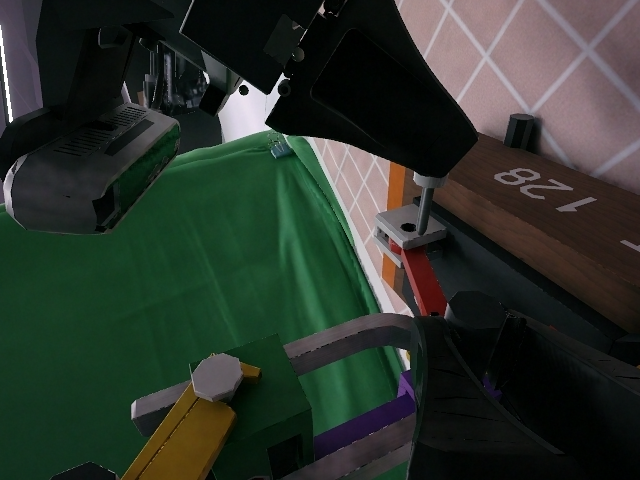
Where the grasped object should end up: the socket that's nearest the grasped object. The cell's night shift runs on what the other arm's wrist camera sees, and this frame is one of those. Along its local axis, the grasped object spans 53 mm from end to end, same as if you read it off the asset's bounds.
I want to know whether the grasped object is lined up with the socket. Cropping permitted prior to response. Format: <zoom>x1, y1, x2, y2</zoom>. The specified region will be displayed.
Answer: <zoom>360, 170, 480, 290</zoom>
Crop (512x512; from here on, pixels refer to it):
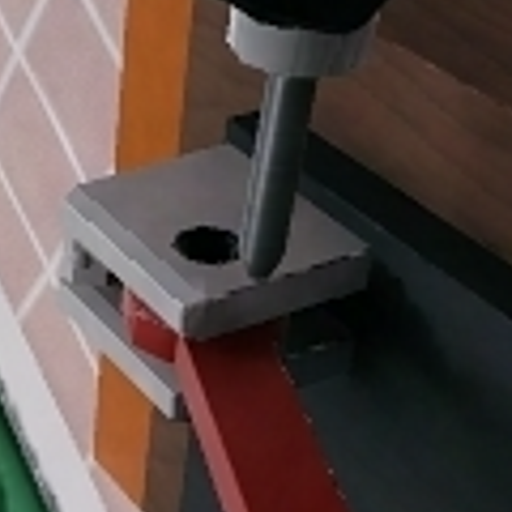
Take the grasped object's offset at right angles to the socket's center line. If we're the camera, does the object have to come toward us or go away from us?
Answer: away from us
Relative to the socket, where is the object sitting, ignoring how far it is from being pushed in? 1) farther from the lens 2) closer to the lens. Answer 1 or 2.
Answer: 2
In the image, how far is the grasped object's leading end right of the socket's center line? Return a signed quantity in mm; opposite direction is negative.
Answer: 5.5
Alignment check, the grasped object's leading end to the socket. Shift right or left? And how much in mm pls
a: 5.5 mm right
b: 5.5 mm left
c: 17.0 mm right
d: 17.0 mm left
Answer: b
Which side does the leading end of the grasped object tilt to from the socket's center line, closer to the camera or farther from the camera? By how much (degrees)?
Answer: 4.8 deg closer
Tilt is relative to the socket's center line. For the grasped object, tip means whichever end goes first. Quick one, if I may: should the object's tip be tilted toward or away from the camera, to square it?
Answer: Away
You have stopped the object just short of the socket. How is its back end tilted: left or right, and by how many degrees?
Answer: Right, 1.9°
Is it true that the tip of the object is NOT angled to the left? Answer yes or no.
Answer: no
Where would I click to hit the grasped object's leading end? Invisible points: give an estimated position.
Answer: [256, 275]
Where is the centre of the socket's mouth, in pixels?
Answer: [209, 245]
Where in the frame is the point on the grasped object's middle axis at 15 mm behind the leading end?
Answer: [279, 152]
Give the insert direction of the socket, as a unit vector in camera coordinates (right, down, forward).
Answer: [0.04, 0.82, 0.57]
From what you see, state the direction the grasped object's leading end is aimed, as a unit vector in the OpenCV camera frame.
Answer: [-0.02, 0.86, 0.51]
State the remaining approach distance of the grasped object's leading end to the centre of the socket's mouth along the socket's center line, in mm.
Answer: 1.4 mm
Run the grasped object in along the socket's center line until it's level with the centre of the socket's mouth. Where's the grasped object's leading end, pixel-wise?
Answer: [255, 286]
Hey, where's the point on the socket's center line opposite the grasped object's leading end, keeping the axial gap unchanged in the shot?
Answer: [210, 235]
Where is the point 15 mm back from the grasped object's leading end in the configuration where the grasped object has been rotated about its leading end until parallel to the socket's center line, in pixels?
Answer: [273, 157]
